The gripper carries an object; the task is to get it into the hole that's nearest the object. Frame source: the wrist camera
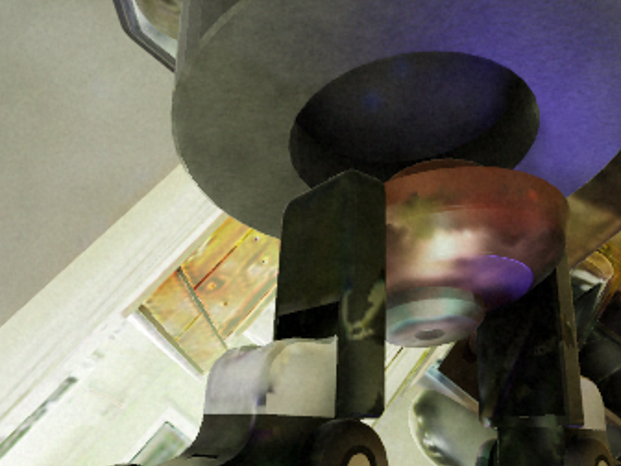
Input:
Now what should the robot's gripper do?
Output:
Move the object 3.0 mm to the left and 2.8 mm toward the viewer. Then slide it straight in.
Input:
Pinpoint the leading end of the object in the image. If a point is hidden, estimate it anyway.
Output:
(437, 190)
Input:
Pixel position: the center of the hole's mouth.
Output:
(414, 144)
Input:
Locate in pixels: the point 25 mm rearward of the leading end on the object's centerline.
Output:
(455, 304)
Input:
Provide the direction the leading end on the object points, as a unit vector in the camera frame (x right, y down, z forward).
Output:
[-0.09, -0.85, 0.52]
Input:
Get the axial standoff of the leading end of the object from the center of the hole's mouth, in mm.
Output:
10.4 mm
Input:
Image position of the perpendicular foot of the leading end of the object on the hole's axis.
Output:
(421, 185)
